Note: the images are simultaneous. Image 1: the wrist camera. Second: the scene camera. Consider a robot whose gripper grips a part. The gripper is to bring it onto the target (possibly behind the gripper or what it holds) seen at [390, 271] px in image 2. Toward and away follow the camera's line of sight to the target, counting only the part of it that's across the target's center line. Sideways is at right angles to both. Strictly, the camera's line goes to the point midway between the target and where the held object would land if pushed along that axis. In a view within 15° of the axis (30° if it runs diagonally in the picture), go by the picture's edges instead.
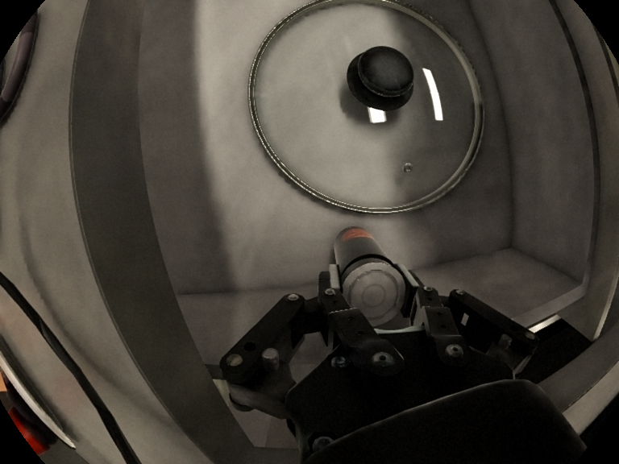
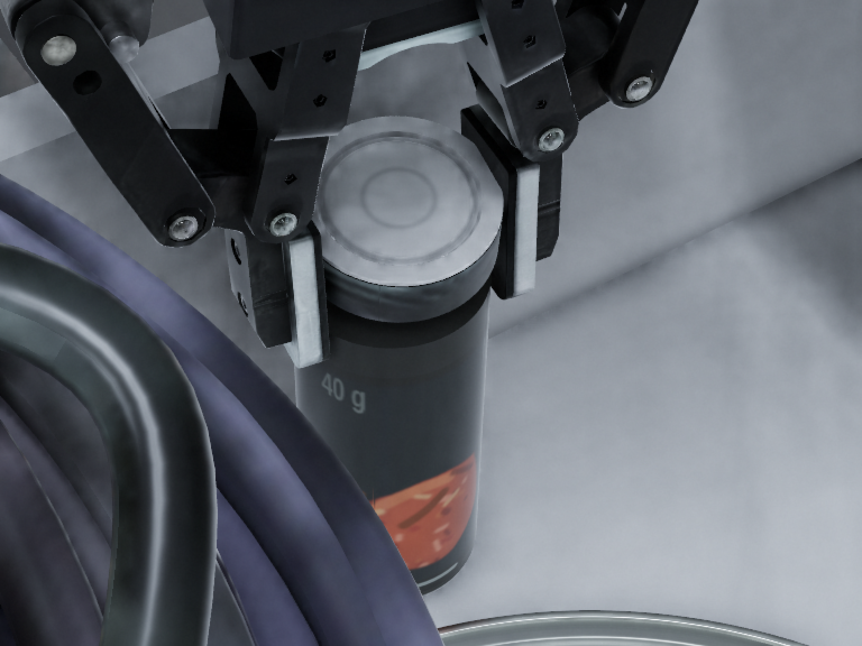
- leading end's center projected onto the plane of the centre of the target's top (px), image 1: (367, 283)
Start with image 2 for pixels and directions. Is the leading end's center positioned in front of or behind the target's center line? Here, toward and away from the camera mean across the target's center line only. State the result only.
behind
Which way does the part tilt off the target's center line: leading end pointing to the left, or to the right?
left
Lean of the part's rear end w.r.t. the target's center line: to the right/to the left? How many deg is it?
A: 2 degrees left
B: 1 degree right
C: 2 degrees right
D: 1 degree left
C
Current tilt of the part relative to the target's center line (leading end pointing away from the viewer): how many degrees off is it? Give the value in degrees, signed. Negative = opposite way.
8
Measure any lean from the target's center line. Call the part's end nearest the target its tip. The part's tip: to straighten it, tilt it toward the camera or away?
Toward, by 8°.
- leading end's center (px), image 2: (396, 237)
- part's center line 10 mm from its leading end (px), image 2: (398, 206)
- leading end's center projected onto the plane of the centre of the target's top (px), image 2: (395, 267)
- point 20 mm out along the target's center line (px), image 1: (375, 296)
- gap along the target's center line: 8.6 mm
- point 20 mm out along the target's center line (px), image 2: (390, 200)
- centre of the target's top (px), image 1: (369, 282)
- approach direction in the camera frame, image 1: [0.05, -0.23, 0.97]
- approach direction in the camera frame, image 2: [-0.02, 0.66, 0.75]
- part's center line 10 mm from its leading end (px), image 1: (372, 294)
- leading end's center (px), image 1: (369, 289)
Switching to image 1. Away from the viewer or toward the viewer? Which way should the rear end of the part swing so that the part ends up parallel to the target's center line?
away
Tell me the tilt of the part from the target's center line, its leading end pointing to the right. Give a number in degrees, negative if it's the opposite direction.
-4
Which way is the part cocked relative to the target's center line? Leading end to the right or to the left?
left
